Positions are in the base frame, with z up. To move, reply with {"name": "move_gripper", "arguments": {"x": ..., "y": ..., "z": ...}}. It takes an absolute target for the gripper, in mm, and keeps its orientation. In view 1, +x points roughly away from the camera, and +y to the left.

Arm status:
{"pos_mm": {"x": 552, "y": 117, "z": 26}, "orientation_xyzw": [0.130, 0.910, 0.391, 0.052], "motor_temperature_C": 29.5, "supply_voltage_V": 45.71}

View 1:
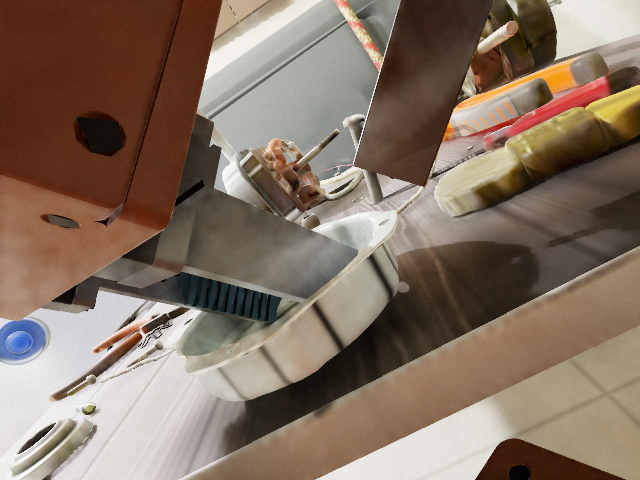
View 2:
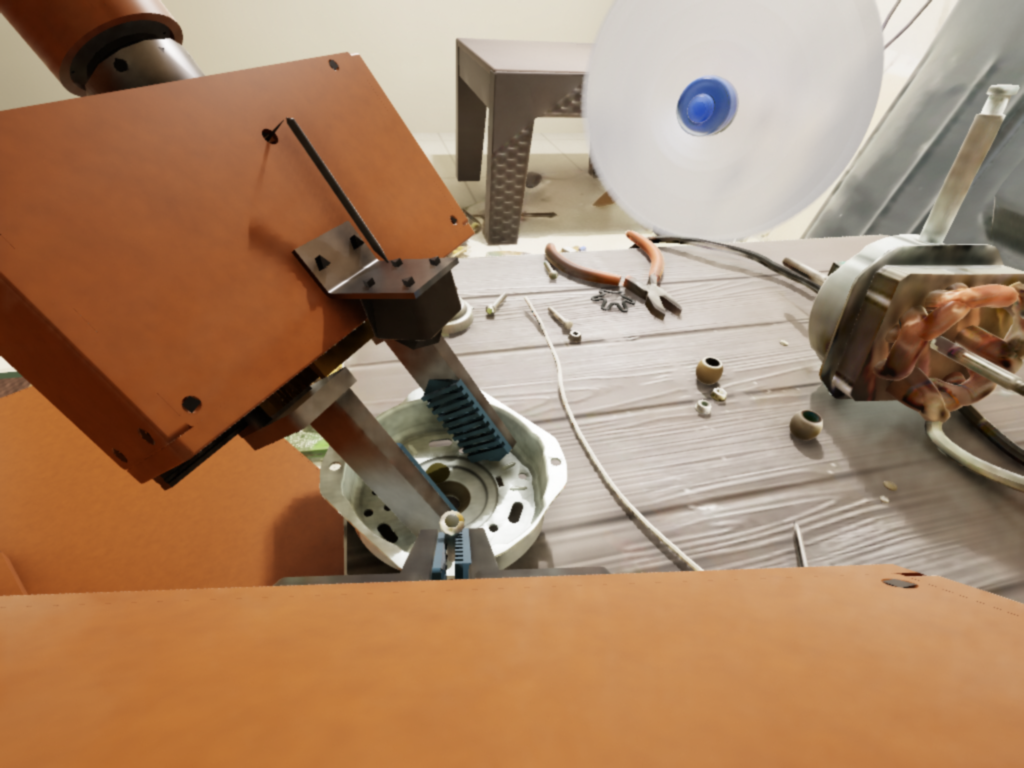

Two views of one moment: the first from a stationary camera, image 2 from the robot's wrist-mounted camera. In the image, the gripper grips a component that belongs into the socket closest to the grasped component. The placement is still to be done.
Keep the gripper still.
{"name": "move_gripper", "arguments": {"x": 552, "y": 117, "z": 26}}
